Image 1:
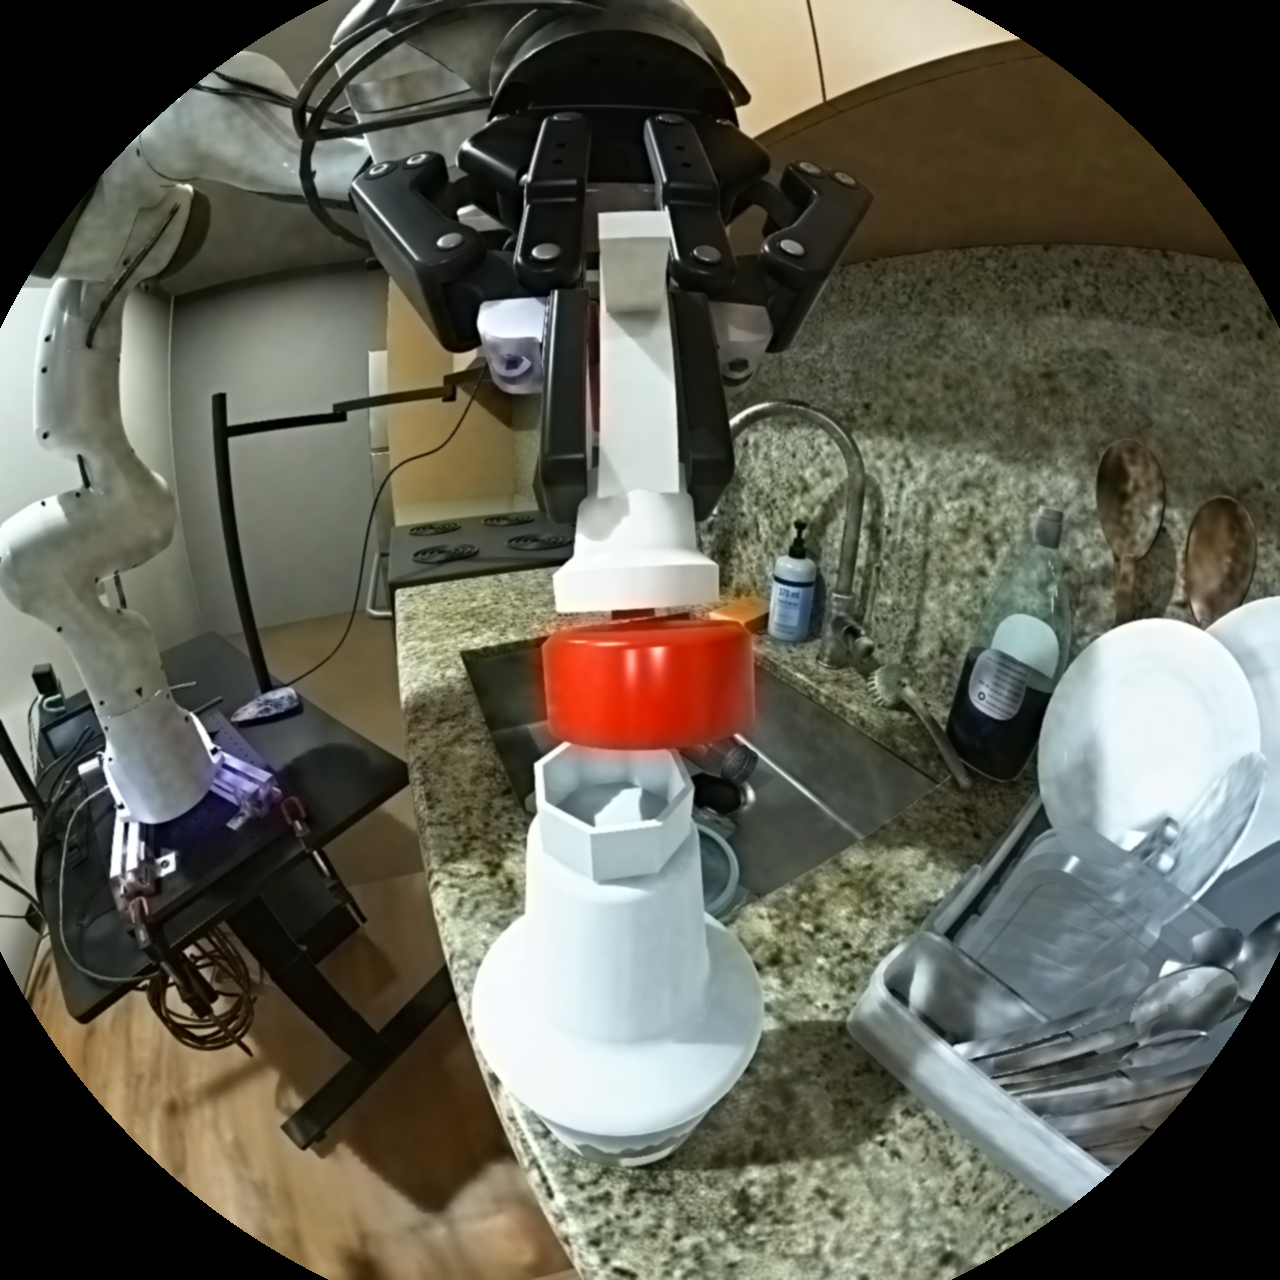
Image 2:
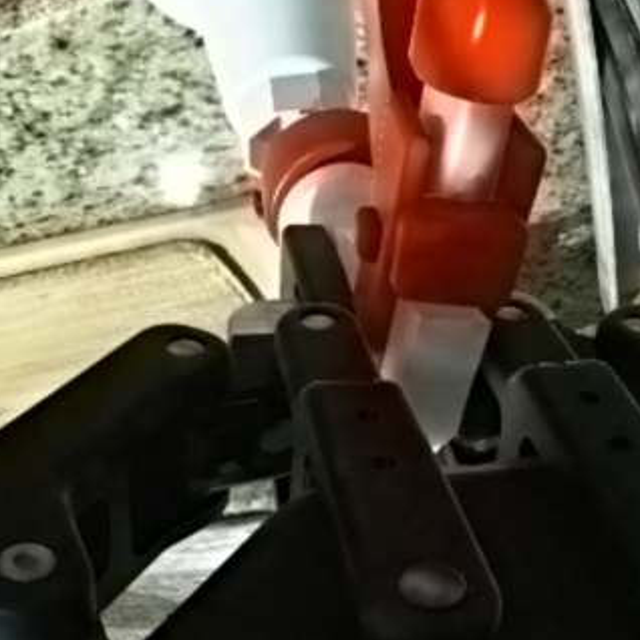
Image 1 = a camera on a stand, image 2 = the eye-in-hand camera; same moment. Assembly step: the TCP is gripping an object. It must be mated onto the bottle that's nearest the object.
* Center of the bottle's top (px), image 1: [612, 776]
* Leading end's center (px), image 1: [651, 719]
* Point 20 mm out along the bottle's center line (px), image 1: [610, 670]
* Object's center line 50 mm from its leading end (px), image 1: [634, 412]
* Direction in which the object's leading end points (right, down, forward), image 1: [0.05, 1.00, 0.08]
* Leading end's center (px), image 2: [334, 175]
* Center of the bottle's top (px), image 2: [299, 149]
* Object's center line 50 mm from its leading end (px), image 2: [372, 318]
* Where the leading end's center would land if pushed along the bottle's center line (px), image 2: [328, 142]
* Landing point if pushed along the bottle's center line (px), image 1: [649, 766]

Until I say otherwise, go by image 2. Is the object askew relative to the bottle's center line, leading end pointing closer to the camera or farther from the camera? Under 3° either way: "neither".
Farther

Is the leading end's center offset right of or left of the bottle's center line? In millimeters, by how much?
Right, 6.8 mm
